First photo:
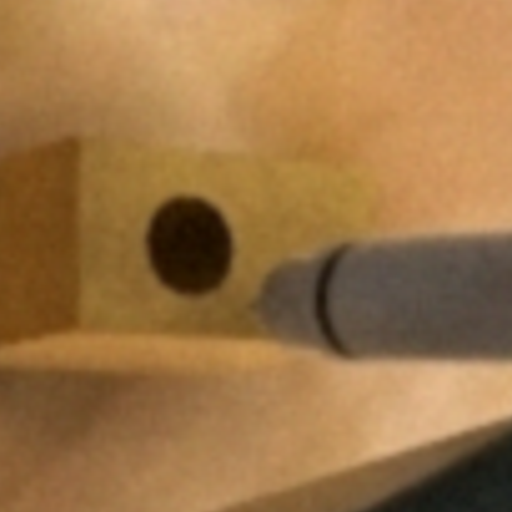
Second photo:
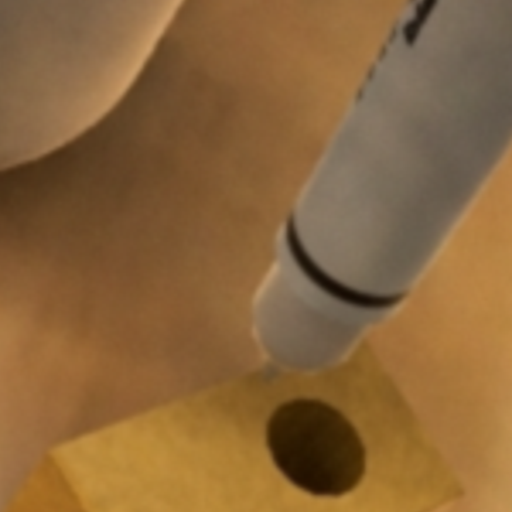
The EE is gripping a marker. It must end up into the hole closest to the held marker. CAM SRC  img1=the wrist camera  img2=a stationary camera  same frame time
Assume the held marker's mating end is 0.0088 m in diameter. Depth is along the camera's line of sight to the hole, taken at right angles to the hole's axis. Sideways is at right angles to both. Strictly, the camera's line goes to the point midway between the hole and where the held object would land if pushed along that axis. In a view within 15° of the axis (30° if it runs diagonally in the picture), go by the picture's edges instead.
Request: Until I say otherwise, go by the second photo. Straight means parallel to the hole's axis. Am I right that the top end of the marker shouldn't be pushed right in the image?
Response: No
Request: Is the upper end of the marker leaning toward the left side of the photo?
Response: Yes
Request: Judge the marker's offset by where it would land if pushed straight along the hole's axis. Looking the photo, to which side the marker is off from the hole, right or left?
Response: Left
